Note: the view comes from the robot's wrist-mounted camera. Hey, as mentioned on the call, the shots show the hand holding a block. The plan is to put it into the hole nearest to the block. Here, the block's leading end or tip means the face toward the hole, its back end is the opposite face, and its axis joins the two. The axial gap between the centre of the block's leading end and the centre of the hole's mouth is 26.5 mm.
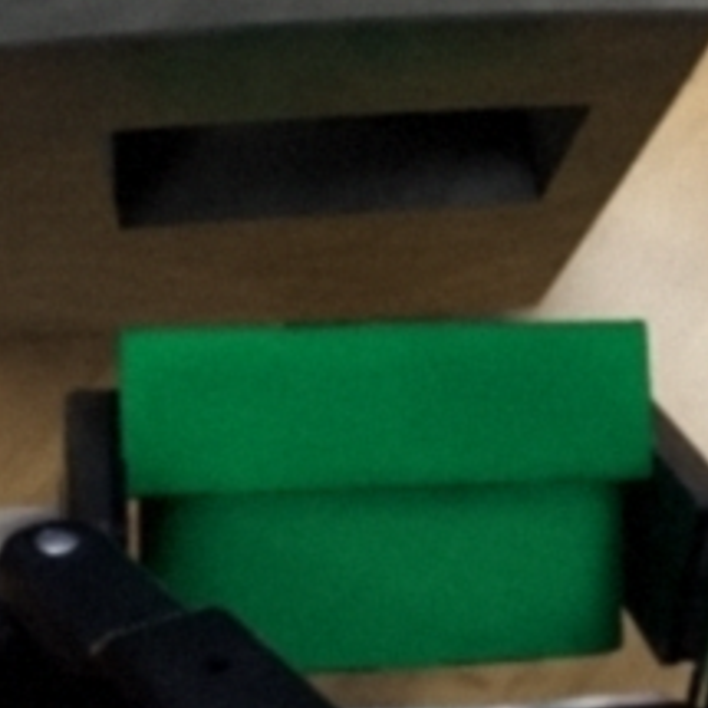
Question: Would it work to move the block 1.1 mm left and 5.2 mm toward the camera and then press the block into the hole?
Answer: Not yet. That move goes the wrong way. Swing the block's back end 4.0° right and 9.8° toward the camera, pivoting on its leading end. Twist it 2.9° counterclockwise, as seen from its back end. Move the block 1.1 mm left and 5.2 mm away from the camera. Then guide it straight in.
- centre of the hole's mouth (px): (341, 169)
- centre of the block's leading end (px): (371, 341)
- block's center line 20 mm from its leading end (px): (376, 501)
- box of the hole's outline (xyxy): [99, 103, 593, 230]
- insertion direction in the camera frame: [-0.05, -0.95, 0.31]
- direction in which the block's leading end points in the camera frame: [-0.02, -0.99, 0.13]
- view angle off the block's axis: 82.7°
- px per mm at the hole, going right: 7.3
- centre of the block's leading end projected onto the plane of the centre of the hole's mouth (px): (348, 152)
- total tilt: 10.6°
